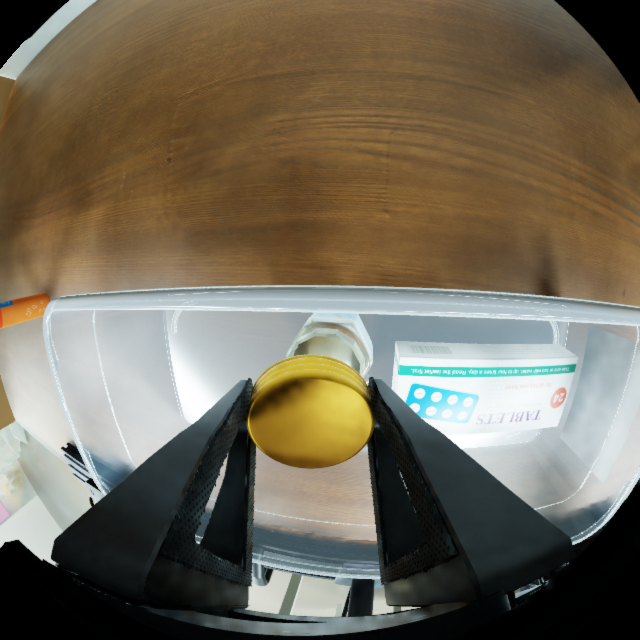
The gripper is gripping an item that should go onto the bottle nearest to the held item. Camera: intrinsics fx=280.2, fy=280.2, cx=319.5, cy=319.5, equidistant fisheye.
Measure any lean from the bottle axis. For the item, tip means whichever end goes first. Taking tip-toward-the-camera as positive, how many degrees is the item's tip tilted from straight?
3.9 degrees
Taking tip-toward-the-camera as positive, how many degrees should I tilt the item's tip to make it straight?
-3.9 degrees
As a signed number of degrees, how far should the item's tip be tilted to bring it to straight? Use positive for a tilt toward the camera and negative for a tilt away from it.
-3.9°
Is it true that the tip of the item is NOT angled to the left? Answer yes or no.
no
